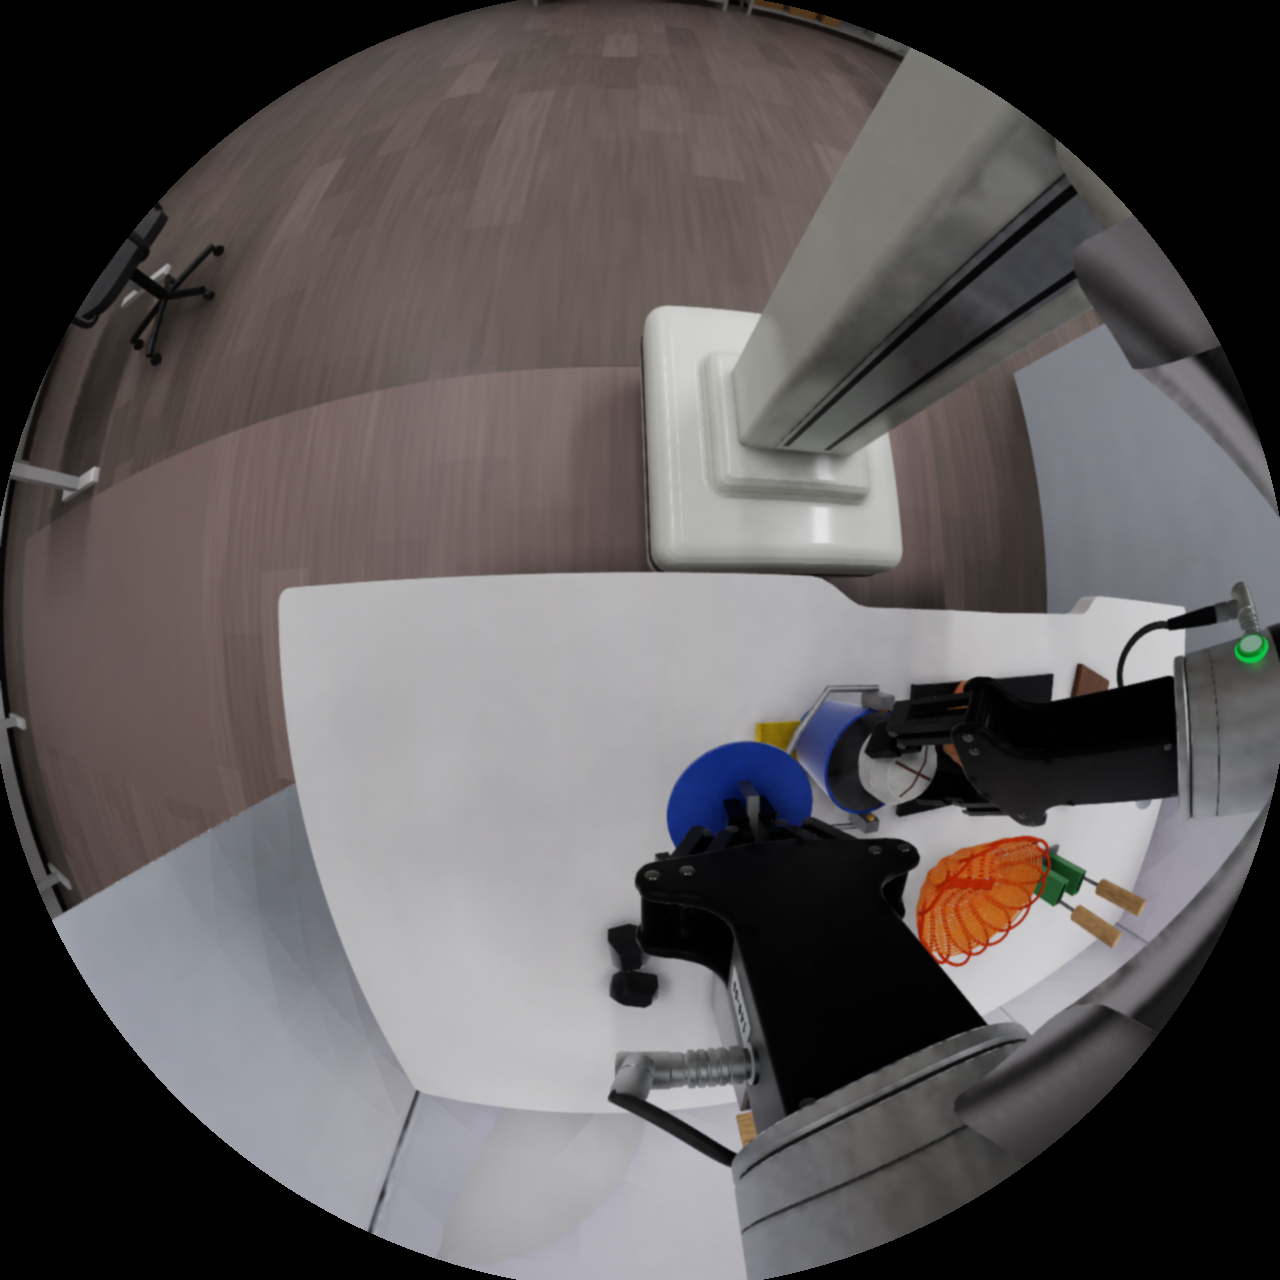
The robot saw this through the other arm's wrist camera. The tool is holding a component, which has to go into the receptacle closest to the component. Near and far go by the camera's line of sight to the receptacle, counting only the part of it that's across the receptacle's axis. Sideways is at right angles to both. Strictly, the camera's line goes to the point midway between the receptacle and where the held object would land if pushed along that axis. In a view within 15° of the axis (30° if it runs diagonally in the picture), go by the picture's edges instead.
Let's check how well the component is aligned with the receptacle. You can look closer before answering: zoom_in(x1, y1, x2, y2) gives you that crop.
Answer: zoom_in(730, 650, 930, 850)
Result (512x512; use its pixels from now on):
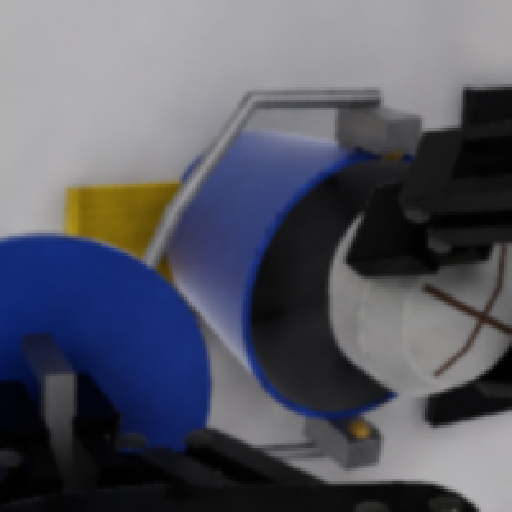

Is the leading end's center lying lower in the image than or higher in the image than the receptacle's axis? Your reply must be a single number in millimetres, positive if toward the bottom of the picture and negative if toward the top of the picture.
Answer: -7

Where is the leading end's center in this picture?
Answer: (395, 268)

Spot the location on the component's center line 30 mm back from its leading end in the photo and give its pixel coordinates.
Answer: (471, 311)

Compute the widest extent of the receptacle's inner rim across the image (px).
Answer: 268 px

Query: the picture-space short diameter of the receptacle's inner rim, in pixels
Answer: 199 px

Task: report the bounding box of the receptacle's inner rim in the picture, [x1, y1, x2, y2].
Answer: [249, 159, 467, 411]

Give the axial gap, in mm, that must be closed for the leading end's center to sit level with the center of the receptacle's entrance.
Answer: 10 mm

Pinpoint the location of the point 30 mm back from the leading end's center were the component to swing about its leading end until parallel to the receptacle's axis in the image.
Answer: (472, 308)
